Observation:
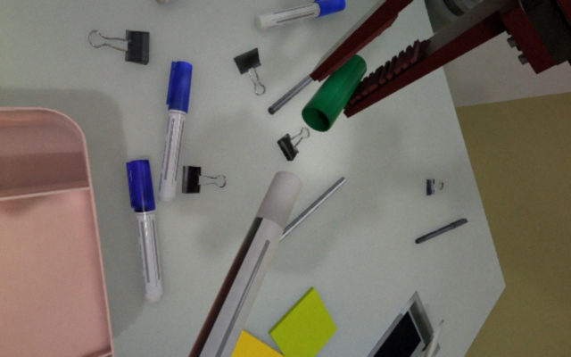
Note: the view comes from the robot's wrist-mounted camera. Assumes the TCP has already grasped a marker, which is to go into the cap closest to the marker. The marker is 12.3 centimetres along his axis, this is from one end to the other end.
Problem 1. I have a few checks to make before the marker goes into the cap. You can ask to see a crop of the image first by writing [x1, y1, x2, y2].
[190, 40, 400, 250]
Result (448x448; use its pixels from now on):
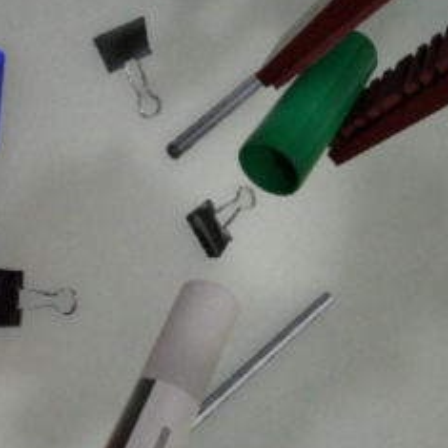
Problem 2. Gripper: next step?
Tilt the marker's rear end 9.2° to the left and 3.0° further from the camera, pivoting on its leading end. Move the marker 5.6 mm to the left and 5.6 mm nearer to the camera. Then slide it straight in.
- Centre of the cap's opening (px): [269, 169]
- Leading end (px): [211, 296]
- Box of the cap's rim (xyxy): [241, 144, 297, 193]
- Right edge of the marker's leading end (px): [239, 311]
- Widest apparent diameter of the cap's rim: 65 px
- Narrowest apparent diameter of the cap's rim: 39 px
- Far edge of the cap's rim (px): [258, 185]
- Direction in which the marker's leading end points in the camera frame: [0.37, -0.81, 0.47]
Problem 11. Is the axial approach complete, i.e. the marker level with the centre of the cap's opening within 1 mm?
No
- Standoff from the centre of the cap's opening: 31.0 mm
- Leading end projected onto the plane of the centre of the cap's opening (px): [280, 196]
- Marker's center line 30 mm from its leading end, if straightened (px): [131, 412]
